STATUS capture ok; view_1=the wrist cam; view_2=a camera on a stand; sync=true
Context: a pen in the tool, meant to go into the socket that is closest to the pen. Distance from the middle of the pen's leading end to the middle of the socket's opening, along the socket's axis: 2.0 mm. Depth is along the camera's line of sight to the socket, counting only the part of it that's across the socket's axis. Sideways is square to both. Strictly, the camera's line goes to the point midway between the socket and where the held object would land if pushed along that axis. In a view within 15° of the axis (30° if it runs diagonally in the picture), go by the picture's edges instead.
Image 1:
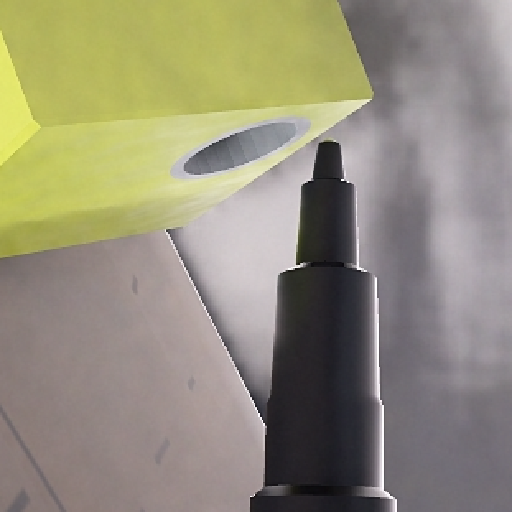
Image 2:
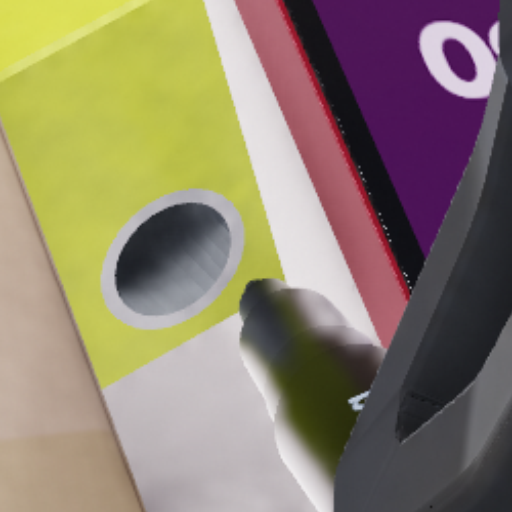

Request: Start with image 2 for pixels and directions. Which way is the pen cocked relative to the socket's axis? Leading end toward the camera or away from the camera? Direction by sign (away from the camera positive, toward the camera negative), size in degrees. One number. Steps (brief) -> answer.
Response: Leading end at [253, 287]
30 mm back along its center line: [332, 392]
If it were straight, that would be at [415, 456]
The difference has a component of 84.7 px toward the camera
At about 7.47 px/mm, that's 84.7 / 7.47 = 11.3 mm
Its tail end leans asin(11.3 / 30) = 22° that way, so its leading end points away from the camera
So: +22
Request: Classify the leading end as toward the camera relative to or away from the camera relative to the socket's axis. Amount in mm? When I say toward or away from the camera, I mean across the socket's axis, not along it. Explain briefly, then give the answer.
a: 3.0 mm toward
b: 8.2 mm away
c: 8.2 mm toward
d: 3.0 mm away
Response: Image 2: leading end at [253, 287], socket at [173, 259]
Image 1: leading end at [329, 136], socket at [241, 149]
Let g be the gap along the axis, d the offset away from image 2's camera, and s the offset to the right in image 2
s ≈ 3.7 mm
In image 2 it looks 7.2 mm out along the axis: 0.7 g + 0.72 d = 7.2
In image 1 it looks 9.0 mm across the axis (right is positive): 0.91 d + 0.41 s = 9.0
Solving: g = 1.8 mm, d = 8.2 mm
So: b
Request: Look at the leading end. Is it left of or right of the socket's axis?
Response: right
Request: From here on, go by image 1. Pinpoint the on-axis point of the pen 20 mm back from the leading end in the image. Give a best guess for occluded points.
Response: [326, 327]
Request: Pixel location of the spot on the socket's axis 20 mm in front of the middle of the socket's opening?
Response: [309, 330]
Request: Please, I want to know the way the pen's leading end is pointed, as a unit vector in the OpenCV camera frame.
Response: [0.01, -0.99, 0.17]
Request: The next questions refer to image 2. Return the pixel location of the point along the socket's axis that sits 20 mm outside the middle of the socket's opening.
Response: [277, 370]
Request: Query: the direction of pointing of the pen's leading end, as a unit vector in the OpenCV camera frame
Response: [-0.27, -0.33, 0.90]
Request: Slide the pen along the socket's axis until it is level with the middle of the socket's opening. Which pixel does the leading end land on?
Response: [243, 276]
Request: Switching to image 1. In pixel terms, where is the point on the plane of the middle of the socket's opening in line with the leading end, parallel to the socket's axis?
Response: [322, 118]
